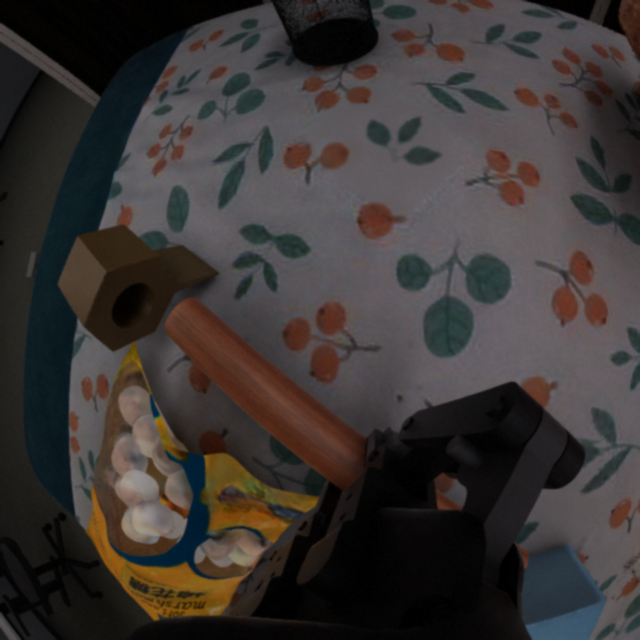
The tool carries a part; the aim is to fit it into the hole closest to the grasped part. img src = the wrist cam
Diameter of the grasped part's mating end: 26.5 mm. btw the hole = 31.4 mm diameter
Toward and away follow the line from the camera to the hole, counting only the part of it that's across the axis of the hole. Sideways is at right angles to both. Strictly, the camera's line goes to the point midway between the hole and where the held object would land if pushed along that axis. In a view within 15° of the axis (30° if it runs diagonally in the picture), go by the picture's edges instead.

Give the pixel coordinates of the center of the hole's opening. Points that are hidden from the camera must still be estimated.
(133, 306)

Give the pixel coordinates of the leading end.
(182, 316)

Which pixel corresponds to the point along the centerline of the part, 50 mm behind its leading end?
(248, 377)

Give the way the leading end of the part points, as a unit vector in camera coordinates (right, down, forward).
[-0.78, -0.61, 0.15]

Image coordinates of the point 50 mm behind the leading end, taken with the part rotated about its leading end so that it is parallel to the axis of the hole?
(247, 373)

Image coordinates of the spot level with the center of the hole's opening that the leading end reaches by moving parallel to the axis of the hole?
(149, 284)

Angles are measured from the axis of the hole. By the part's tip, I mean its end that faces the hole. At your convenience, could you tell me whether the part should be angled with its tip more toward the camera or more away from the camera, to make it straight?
Away

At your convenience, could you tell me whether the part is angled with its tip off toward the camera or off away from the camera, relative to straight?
Toward

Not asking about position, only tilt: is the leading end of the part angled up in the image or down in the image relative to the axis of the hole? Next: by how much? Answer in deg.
Up, 1°
